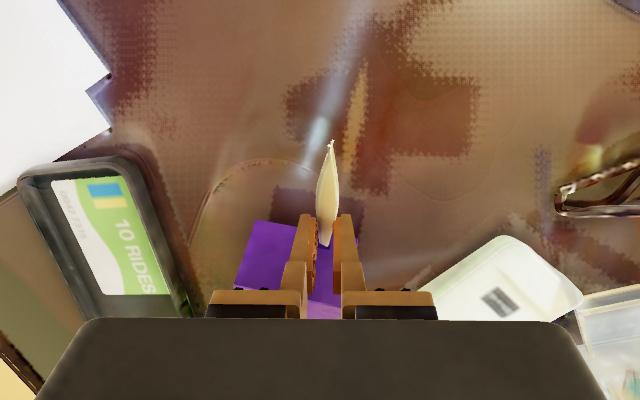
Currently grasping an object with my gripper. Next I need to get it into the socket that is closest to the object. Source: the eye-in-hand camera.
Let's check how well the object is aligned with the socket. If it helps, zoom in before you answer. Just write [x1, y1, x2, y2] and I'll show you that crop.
[260, 200, 360, 300]
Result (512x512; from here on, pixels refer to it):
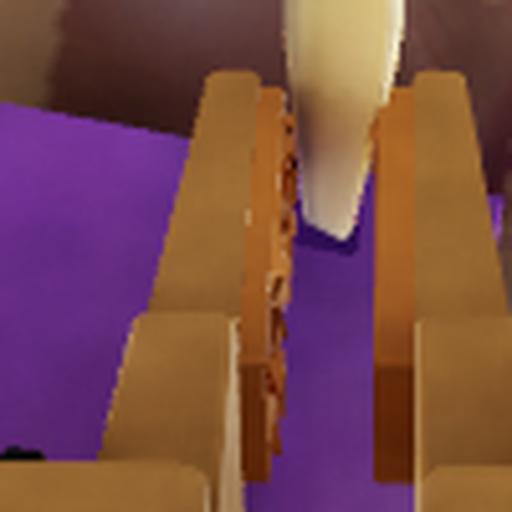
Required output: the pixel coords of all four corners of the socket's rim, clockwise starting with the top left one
(270, 194), (367, 212), (357, 257), (259, 238)
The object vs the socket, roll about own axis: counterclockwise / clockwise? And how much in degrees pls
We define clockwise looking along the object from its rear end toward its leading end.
Clockwise, 16 degrees
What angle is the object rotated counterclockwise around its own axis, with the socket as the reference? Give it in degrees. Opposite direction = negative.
-16
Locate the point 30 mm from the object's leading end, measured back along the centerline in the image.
(340, 36)
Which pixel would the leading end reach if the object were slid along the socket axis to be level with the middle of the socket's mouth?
(325, 304)
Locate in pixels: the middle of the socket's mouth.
(313, 225)
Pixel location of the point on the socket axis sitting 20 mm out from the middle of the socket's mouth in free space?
(314, 122)
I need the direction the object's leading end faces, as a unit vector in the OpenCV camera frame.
[-0.03, 0.57, 0.82]
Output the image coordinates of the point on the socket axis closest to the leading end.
(314, 141)
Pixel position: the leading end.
(327, 223)
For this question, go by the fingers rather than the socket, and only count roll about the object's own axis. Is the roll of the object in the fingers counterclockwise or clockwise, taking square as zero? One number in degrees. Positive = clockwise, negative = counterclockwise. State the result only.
27
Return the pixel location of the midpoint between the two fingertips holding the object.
(337, 141)
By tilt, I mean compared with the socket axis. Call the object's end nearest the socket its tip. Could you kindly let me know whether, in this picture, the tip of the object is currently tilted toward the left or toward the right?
The tip is tilted toward the left.
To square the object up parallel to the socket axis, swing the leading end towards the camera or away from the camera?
Away
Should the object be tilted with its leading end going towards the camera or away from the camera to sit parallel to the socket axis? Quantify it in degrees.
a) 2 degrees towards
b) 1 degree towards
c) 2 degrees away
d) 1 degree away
c
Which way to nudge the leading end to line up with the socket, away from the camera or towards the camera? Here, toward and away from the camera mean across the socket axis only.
Away
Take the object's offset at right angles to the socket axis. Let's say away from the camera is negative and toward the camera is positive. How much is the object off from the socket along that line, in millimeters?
+8 mm
